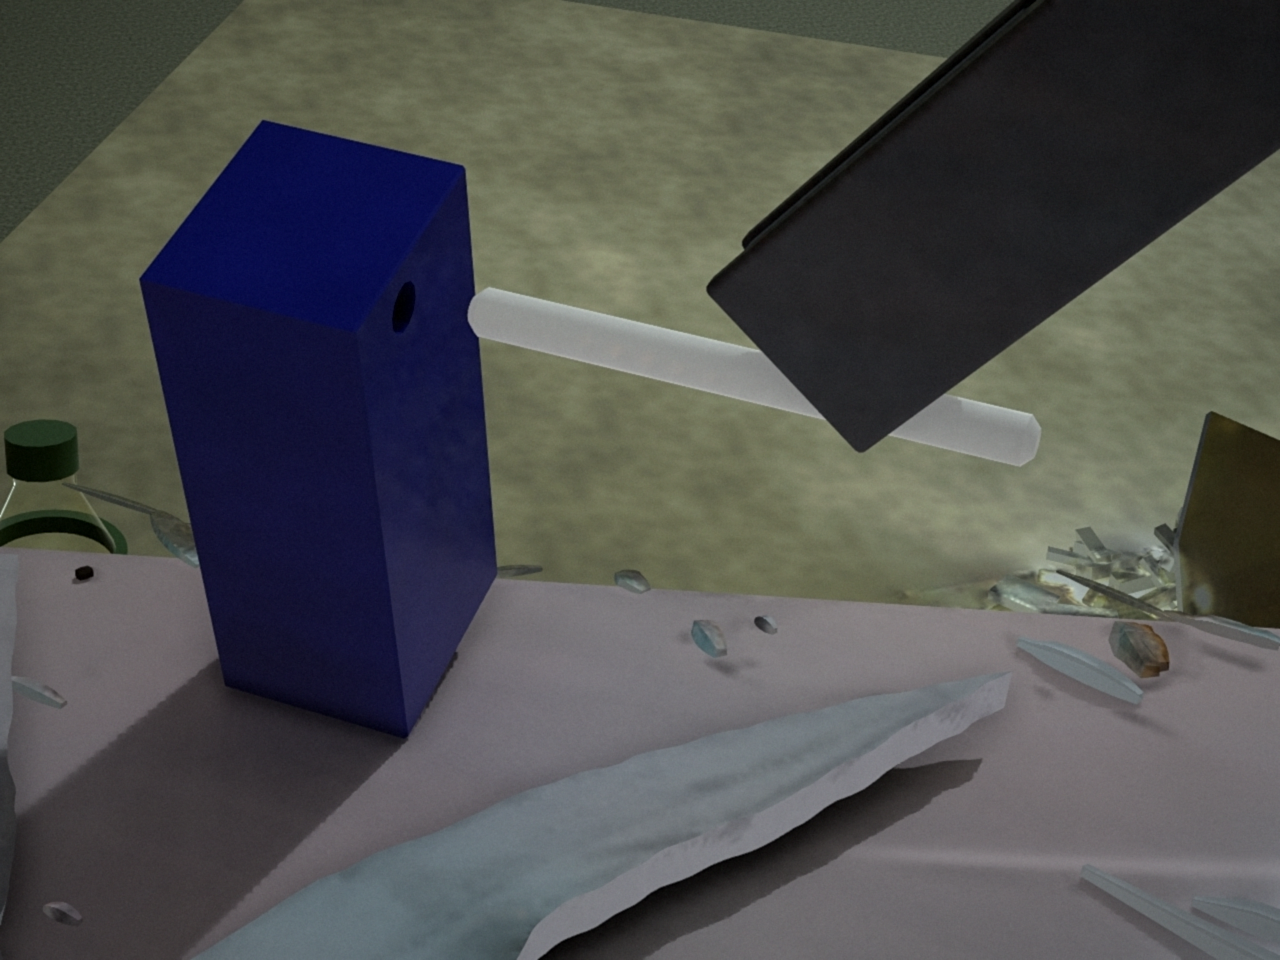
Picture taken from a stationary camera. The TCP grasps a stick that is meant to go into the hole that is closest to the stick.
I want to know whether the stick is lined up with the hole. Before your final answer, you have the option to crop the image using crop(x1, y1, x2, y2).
crop(250, 120, 620, 490)
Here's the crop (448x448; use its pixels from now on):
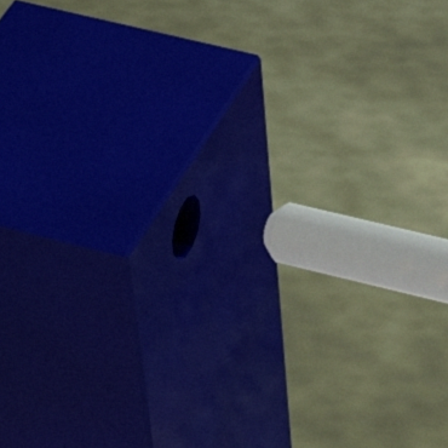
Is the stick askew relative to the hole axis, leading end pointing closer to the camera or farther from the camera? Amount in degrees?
1° farther
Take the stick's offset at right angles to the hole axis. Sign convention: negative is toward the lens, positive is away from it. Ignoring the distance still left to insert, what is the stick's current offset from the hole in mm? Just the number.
-0.7
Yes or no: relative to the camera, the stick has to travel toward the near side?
No
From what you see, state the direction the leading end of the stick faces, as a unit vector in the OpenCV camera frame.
[-0.94, -0.24, 0.26]
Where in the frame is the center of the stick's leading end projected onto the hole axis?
(268, 247)
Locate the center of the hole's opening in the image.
(186, 227)
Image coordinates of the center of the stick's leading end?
(270, 229)
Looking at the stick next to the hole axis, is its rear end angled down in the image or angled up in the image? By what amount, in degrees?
0°
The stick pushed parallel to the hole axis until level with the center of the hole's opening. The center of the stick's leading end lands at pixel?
(188, 209)
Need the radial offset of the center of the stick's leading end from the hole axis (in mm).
2.2
